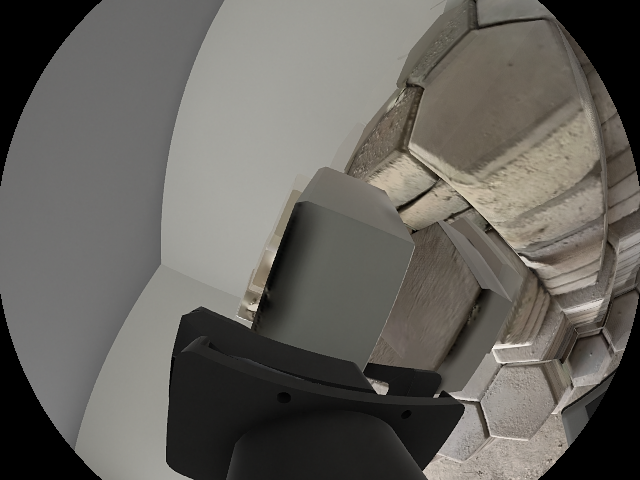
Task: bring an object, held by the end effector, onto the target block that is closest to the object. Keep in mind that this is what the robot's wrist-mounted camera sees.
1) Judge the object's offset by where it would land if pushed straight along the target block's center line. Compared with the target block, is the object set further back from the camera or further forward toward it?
Further forward

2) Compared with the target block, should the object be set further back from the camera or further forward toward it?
Further back

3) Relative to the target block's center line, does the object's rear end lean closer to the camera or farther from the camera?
Farther

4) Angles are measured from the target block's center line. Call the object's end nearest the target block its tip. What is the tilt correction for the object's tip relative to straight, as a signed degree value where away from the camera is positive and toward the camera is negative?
+12°
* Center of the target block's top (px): (401, 304)
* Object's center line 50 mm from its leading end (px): (301, 280)
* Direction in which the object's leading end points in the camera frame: [0.93, 0.35, 0.07]
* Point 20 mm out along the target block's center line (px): (389, 300)
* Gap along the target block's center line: 77.3 mm
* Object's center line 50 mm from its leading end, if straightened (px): (303, 280)
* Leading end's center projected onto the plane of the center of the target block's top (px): (404, 313)
